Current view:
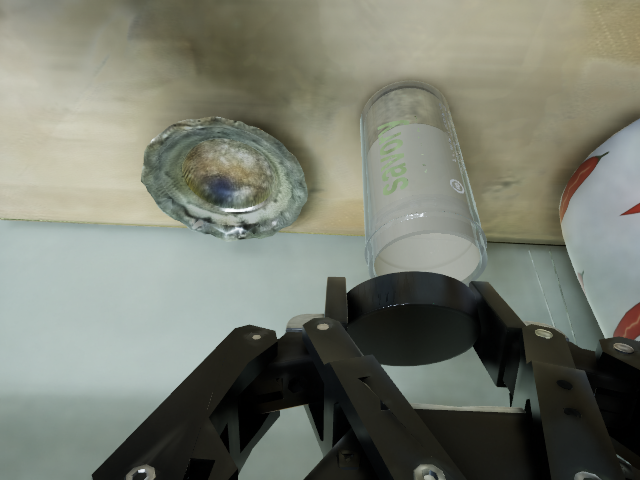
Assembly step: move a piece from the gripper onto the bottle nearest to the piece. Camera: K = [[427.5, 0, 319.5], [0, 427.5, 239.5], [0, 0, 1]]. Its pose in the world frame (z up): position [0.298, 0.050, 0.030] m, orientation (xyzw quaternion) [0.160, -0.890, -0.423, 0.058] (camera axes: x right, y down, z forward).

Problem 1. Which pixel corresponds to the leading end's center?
x=405, y=308
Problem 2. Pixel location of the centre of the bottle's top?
x=426, y=267
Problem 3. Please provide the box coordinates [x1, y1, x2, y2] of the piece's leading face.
[339, 270, 475, 338]
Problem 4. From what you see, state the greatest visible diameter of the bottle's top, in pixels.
121 px
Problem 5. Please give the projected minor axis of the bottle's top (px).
68 px
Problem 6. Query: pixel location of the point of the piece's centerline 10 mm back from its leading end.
x=408, y=332
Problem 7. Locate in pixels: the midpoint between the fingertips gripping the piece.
x=403, y=299
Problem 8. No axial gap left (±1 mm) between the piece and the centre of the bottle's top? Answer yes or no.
No
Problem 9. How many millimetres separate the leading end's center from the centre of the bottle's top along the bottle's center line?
15.4 mm
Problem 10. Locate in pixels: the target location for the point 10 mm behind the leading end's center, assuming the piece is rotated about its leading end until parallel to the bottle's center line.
x=408, y=332
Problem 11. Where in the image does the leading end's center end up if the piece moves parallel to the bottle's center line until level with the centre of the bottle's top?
x=402, y=275
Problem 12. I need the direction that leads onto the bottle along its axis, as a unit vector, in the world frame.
[0.00, 0.00, -1.00]
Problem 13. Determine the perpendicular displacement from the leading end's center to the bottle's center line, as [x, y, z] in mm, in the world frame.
[-6.2, -8.4, 0.0]
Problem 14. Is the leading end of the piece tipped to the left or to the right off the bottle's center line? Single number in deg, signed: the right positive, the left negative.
0
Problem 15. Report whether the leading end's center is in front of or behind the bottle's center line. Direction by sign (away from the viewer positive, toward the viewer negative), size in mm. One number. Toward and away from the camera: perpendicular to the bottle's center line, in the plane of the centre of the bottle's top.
3.6
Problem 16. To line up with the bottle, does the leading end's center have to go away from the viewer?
No
